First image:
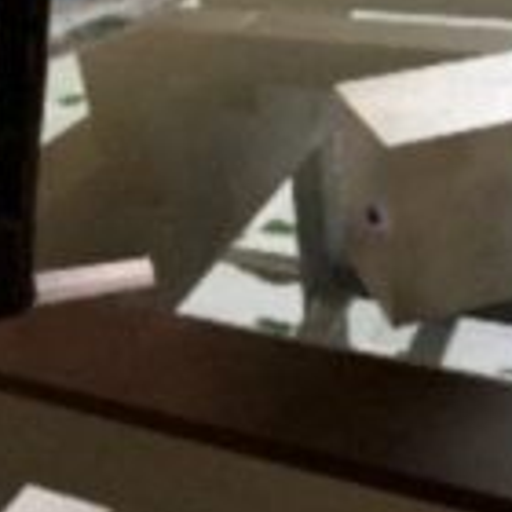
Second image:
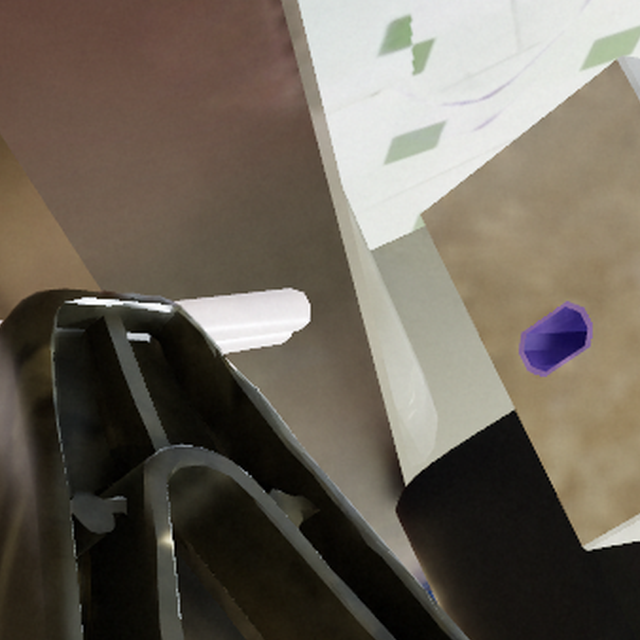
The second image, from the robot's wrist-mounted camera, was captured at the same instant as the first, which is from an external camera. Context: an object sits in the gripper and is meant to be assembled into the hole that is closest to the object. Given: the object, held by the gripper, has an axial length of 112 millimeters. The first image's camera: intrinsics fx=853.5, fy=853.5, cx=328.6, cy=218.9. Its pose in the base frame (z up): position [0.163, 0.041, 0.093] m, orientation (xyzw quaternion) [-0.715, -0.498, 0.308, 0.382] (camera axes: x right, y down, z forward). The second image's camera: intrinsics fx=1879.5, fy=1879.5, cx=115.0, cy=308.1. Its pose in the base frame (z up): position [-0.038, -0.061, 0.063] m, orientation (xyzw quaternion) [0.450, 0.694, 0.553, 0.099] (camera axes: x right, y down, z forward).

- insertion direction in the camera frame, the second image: [0.73, -0.02, 0.68]
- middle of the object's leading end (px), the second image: x=286, y=315
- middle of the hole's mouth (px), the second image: x=555, y=339
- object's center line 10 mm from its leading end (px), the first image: x=87, y=281

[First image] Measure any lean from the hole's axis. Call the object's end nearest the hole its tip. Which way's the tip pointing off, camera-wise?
Away from the camera.
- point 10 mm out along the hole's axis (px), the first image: x=318, y=234
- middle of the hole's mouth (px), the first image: x=375, y=221
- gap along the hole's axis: 37.4 mm

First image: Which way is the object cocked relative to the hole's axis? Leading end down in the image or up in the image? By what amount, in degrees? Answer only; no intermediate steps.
down, 4°
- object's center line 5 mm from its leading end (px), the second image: x=243, y=322
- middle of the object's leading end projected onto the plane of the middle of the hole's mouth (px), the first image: x=369, y=221
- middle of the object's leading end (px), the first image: x=151, y=271
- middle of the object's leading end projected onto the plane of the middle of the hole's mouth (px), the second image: x=569, y=307

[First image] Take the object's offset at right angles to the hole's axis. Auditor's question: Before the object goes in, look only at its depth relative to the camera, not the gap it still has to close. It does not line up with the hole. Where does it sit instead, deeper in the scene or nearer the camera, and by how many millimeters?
Deeper in the scene, 3.2 mm

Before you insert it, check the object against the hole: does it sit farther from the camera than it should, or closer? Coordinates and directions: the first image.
Farther
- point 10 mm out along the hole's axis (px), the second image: x=488, y=342
